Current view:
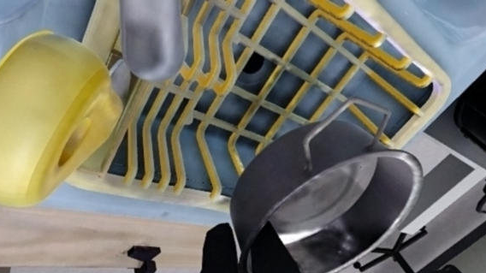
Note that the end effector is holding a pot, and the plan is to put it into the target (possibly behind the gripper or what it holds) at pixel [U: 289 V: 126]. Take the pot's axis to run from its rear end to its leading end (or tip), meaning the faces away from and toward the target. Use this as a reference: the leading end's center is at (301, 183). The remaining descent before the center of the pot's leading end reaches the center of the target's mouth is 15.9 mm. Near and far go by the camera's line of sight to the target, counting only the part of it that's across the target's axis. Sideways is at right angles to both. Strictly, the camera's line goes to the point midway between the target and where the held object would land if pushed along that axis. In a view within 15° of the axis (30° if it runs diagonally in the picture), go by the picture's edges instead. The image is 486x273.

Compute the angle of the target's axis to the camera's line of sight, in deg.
45.0 degrees
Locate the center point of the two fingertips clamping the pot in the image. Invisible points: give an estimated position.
(239, 229)
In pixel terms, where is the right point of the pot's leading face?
(365, 138)
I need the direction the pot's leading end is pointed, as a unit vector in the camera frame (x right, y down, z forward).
[-0.40, -0.68, 0.62]
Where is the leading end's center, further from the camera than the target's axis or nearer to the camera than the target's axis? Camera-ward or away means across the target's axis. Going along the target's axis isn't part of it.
Further
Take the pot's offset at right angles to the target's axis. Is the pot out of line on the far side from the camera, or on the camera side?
On the far side from the camera, 25.0 mm.
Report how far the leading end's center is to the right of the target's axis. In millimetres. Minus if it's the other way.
-11.2
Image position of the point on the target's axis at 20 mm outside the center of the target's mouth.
(307, 151)
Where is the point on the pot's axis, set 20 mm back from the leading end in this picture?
(320, 209)
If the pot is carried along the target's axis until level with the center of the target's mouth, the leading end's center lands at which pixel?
(289, 163)
